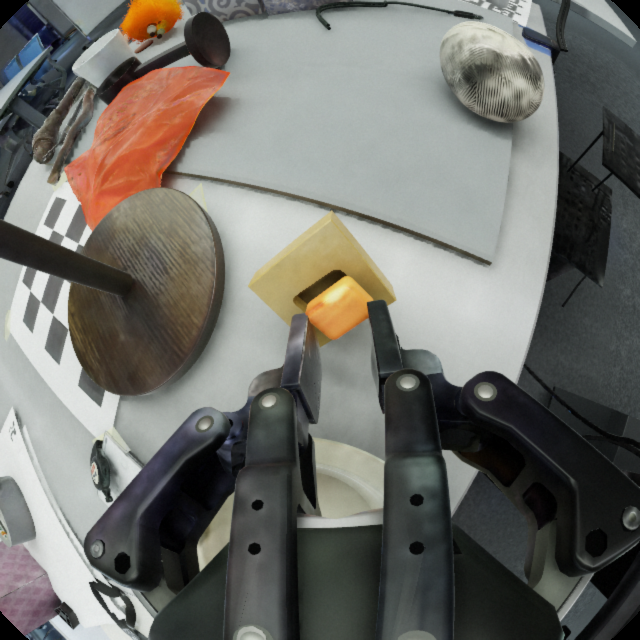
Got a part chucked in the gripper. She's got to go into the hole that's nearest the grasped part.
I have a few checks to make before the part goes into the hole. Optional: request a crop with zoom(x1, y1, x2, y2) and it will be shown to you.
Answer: zoom(240, 190, 430, 380)
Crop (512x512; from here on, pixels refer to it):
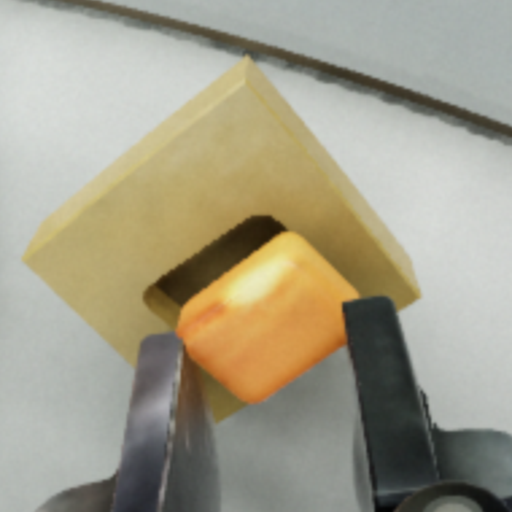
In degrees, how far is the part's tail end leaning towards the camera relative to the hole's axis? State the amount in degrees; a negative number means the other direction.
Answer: 9
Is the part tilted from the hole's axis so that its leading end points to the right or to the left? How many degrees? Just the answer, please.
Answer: 3° left
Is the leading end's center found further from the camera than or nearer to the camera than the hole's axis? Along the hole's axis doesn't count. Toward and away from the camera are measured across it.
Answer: nearer
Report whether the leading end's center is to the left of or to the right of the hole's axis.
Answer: right
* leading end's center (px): (268, 300)
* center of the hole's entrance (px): (242, 293)
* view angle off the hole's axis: 31°
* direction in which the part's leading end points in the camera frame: [0.01, -0.43, 0.90]
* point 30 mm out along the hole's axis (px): (234, 420)
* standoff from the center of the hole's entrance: 3 mm
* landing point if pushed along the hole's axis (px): (268, 289)
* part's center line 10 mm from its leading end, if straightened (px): (268, 337)
